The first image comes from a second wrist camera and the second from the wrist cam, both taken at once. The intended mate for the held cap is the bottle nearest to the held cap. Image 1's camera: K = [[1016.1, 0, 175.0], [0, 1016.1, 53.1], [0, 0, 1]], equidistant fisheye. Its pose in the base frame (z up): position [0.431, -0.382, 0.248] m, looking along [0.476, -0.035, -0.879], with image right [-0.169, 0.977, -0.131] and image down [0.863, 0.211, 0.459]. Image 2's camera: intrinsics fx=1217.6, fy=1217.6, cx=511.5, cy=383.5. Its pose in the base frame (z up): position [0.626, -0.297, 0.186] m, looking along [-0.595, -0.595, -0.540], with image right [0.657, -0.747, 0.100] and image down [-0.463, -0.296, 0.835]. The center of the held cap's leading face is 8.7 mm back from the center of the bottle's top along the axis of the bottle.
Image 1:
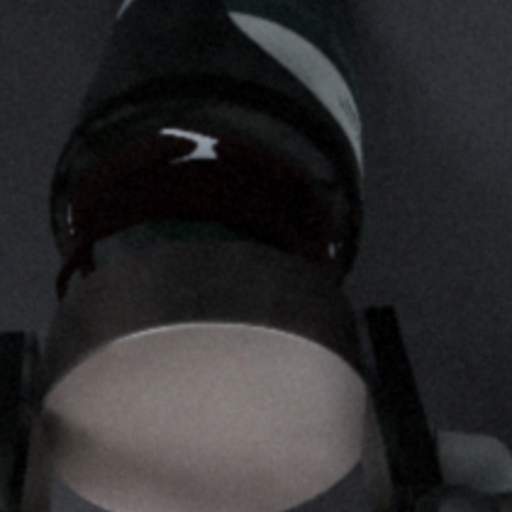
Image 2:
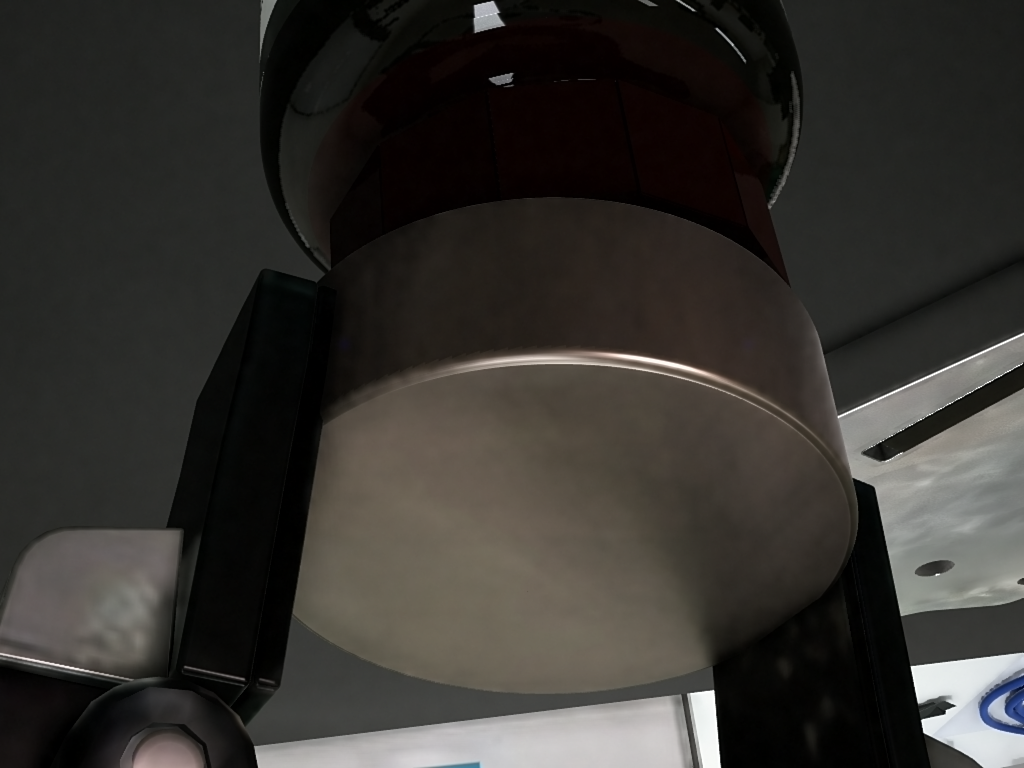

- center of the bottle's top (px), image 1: [186, 317]
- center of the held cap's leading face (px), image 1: [202, 355]
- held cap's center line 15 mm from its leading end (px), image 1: [206, 423]
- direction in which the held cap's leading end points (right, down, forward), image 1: [-0.02, -0.52, 0.85]
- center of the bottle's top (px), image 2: [563, 346]
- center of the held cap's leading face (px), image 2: [546, 404]
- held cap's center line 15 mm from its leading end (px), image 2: [549, 530]
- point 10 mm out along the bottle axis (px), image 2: [575, 427]
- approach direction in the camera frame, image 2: [-0.10, -0.84, 0.54]
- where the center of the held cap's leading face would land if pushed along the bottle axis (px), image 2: [537, 334]
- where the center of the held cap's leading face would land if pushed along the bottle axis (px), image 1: [207, 322]
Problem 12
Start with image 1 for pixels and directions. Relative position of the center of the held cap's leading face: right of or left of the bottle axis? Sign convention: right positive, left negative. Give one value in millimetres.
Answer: 4
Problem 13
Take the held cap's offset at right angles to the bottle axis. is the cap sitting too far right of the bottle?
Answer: yes
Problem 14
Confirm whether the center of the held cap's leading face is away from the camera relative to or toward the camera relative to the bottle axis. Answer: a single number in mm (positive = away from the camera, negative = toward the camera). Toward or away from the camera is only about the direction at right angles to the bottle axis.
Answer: 0
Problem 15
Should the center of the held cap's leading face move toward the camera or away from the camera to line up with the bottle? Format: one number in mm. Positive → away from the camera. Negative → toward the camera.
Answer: 0
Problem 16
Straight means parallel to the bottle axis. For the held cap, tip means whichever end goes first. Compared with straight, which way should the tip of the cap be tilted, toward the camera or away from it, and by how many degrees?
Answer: Away from the camera, 3°
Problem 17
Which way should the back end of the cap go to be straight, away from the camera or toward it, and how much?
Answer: Toward the camera, 3 degrees.
